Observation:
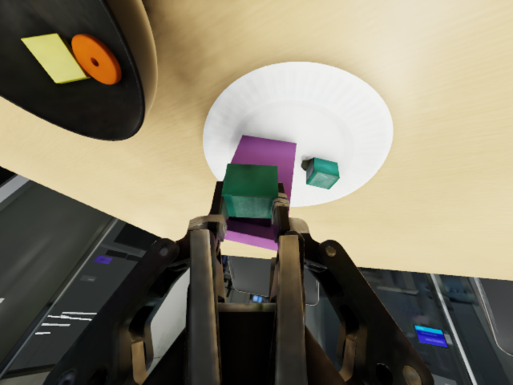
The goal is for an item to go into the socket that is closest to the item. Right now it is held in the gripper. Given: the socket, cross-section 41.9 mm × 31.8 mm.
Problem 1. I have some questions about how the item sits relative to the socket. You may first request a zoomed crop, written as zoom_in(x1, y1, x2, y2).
zoom_in(200, 140, 300, 240)
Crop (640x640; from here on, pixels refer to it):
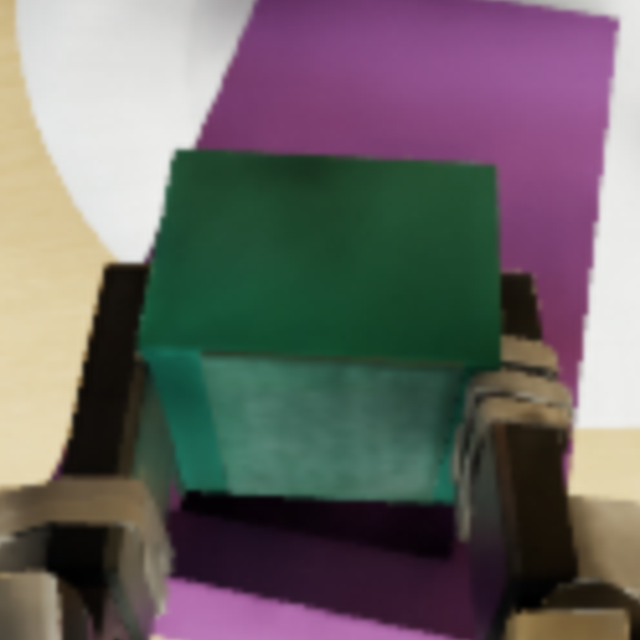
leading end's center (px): (325, 411)
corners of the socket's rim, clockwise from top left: (215, 317), (486, 369), (452, 567), (148, 503)
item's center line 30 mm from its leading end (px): (325, 296)
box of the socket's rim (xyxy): [148, 317, 486, 567]
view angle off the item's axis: 26°
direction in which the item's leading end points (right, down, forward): [-0.03, 0.51, 0.86]
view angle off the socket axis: 29°
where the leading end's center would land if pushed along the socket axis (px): (326, 423)
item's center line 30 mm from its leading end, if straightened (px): (322, 281)
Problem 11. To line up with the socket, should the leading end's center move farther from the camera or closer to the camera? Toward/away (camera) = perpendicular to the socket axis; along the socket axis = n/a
closer
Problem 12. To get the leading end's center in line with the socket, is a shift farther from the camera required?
no
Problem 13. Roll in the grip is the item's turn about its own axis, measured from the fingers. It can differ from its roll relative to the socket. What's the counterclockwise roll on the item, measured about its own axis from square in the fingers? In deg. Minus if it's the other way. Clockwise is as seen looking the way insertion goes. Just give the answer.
-2
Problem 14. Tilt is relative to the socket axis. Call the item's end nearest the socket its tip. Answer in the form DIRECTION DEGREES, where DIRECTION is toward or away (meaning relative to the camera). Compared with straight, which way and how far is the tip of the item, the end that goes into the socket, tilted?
away 4
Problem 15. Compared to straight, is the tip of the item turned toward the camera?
No
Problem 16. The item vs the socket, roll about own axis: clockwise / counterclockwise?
counterclockwise
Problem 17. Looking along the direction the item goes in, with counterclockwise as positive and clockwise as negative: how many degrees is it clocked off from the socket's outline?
10°
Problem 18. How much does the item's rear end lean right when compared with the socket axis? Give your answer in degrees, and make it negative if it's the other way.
1
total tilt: 4°
